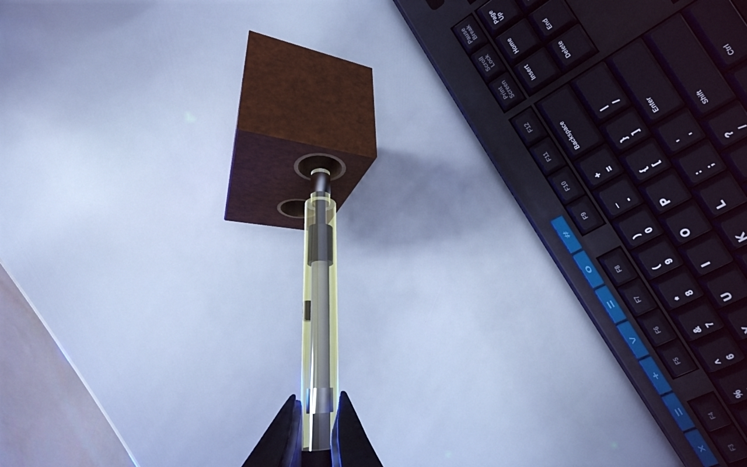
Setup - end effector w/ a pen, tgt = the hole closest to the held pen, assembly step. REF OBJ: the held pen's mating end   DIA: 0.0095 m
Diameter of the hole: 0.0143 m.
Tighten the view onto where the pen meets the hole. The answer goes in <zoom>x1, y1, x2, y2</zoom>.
<zoom>240, 140, 390, 290</zoom>
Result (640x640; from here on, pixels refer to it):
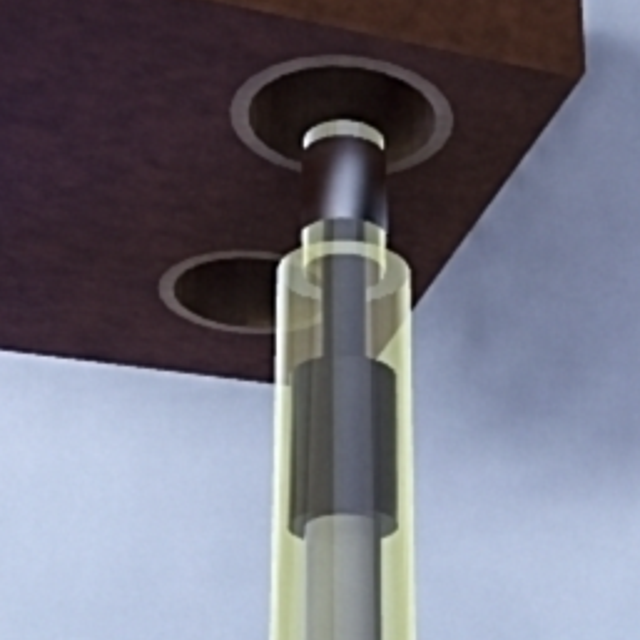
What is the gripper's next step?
It's lined up and straight, so guide it straight in.
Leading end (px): [344, 142]
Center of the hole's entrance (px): [342, 120]
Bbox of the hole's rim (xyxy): [247, 65, 436, 169]
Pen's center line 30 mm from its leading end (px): [343, 513]
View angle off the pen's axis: 57°
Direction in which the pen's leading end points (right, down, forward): [-0.05, -0.92, 0.40]
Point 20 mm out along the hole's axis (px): [338, 356]
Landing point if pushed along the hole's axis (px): [344, 119]
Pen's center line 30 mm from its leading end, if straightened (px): [338, 514]
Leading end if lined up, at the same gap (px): [342, 143]
